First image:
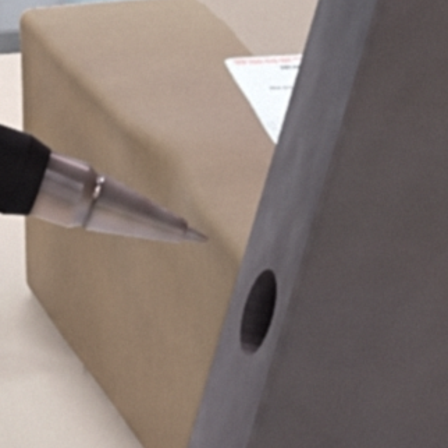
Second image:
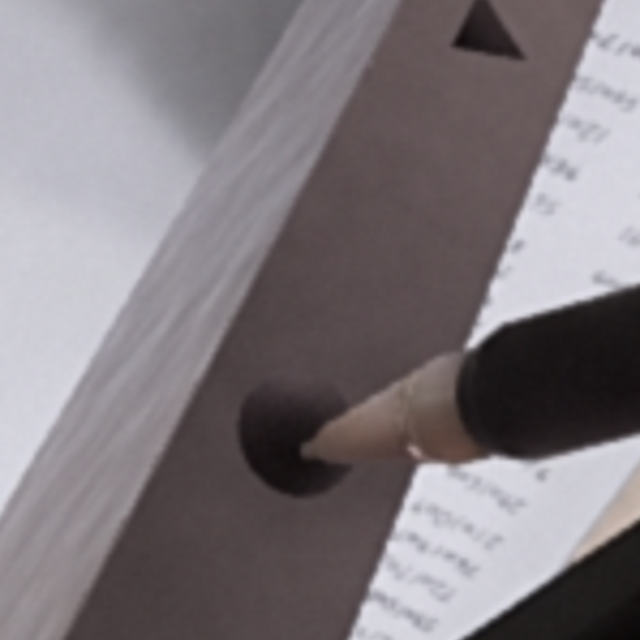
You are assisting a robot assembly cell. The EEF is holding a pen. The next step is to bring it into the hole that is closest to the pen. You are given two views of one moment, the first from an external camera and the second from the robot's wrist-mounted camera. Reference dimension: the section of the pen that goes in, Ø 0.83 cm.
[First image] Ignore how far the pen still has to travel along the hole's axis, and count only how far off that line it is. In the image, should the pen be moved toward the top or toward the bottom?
Bottom
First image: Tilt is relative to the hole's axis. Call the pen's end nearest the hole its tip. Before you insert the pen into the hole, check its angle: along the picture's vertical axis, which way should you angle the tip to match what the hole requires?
Up
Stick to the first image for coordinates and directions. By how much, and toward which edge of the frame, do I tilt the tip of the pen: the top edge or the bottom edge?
4° toward the top edge
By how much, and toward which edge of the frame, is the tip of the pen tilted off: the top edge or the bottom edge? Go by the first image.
4° toward the bottom edge
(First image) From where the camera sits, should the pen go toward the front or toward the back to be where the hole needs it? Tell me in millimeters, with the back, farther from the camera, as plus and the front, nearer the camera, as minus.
+2.8 mm
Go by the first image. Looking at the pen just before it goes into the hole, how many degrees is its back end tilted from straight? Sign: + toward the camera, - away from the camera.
-12°
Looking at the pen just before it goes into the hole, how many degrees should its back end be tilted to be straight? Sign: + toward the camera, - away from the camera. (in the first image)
+12°
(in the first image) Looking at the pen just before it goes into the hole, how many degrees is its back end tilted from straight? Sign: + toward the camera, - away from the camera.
-12°
